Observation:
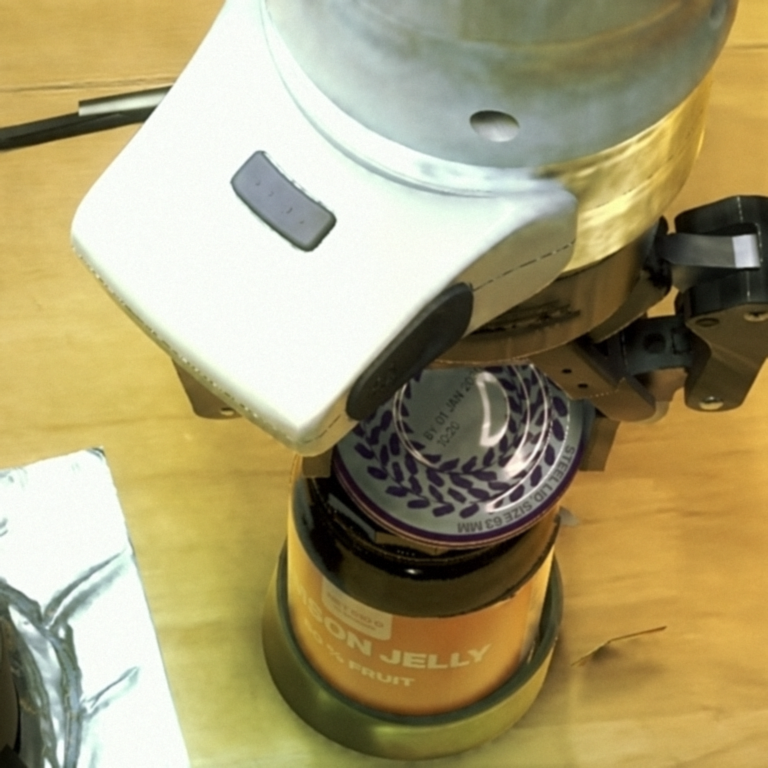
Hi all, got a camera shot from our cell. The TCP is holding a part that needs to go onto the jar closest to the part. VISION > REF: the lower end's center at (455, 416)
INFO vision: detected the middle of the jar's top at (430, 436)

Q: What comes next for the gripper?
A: Tilt the part's rear end 16.4° further from the camera, pivoting on its lower end. Move the part 5.8 mm to the left and 1.1 mm further from the camera. Then slide it straight on.
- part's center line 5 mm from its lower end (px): (456, 413)
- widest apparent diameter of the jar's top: 235 px
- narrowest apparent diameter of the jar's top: 207 px
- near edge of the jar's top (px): (419, 543)
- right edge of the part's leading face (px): (588, 431)
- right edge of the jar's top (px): (548, 448)
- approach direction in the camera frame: [-0.03, 0.46, 0.89]
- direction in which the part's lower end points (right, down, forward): [-0.03, 0.19, 0.98]
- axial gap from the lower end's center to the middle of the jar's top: 14.5 mm
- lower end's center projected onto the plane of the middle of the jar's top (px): (452, 442)
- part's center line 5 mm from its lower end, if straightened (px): (456, 407)
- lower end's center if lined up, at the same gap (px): (432, 410)
